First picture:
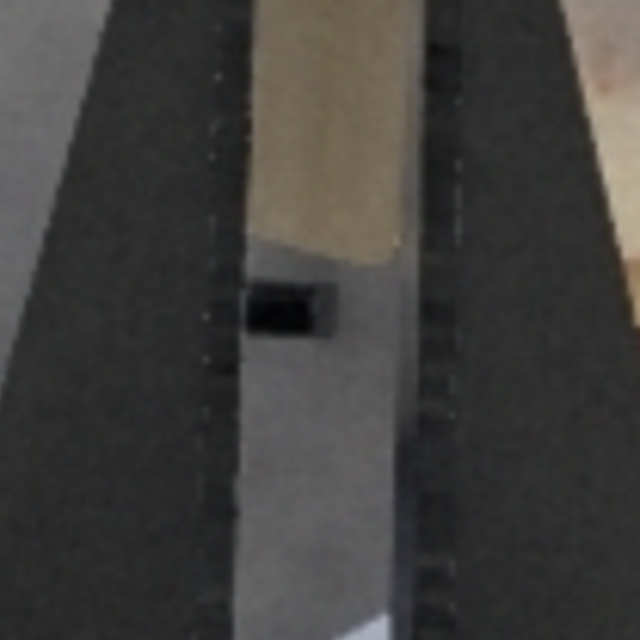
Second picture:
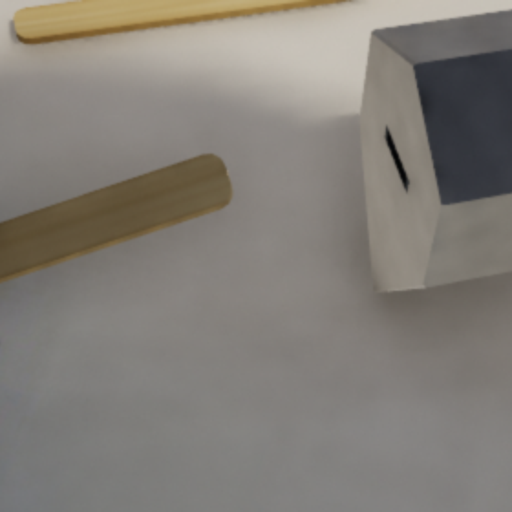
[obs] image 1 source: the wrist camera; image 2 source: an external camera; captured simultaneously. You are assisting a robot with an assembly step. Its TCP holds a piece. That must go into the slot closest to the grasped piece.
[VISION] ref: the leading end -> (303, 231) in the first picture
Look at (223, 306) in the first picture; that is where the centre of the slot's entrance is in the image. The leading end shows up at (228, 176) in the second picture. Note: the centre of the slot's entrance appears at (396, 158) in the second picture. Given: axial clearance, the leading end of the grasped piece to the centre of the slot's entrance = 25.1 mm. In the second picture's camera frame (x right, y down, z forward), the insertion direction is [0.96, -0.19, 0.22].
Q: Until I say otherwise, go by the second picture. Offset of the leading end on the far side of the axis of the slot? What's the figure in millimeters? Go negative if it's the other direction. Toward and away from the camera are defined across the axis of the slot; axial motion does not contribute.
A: +3.7
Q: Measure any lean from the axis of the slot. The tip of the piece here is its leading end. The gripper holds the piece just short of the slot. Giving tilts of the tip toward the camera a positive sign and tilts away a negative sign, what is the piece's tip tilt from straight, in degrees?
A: +11°
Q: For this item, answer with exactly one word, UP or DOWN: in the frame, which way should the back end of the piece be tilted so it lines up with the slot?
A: UP
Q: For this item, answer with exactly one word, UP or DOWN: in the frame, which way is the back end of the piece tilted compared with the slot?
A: DOWN
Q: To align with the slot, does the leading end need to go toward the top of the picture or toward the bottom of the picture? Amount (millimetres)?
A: 1.6 mm down
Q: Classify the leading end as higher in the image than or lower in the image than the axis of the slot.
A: Higher
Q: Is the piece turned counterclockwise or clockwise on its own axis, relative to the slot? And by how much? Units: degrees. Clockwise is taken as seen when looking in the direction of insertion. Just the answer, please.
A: 14° clockwise
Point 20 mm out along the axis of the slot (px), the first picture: (221, 278)
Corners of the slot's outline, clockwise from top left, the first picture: (132, 279), (316, 287), (313, 334), (129, 326)
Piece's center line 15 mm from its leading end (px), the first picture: (313, 110)
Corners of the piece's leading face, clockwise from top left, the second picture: (220, 150), (222, 155), (237, 201), (235, 197)
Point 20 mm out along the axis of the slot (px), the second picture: (268, 180)
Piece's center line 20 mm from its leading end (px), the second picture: (101, 218)
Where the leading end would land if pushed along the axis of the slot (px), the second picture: (388, 149)
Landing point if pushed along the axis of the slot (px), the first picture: (295, 272)
